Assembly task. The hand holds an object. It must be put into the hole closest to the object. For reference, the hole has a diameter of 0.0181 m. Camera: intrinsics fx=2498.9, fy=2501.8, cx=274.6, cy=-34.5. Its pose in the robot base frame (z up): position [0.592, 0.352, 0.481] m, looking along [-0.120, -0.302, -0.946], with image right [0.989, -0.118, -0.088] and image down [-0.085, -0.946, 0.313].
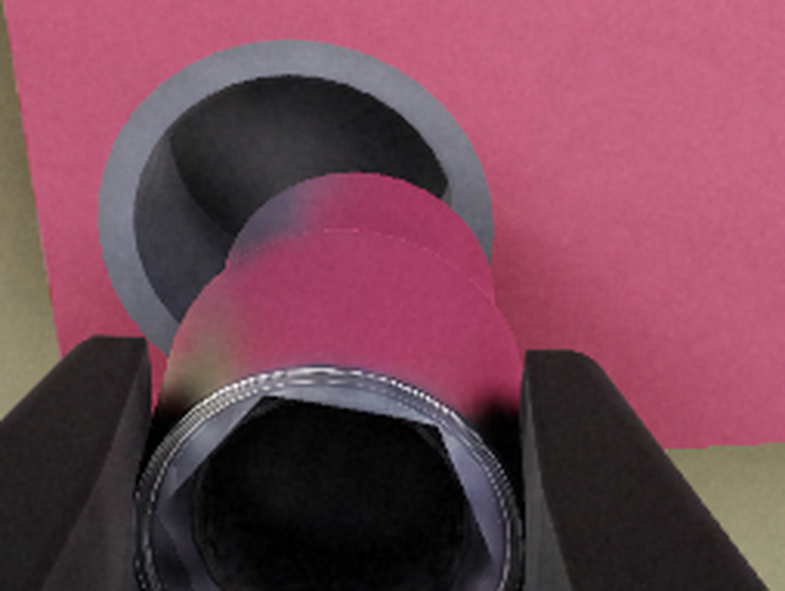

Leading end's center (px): [358, 295]
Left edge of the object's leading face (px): [224, 273]
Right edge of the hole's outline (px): [454, 253]
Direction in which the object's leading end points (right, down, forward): [0.09, -0.31, 0.95]

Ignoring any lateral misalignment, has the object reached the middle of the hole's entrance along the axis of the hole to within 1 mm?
No
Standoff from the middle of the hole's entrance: 8.3 mm
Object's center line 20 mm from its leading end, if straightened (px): [332, 490]
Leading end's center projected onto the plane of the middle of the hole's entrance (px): [366, 230]

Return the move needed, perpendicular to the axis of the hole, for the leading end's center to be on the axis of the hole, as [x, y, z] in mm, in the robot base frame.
[-4.0, 0.5, 0.0]

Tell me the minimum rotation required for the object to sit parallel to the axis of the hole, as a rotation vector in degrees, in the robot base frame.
[0, 0, 0]

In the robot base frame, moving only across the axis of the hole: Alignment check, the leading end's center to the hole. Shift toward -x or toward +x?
-x

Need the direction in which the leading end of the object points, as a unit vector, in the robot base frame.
[0.00, 0.00, -1.00]
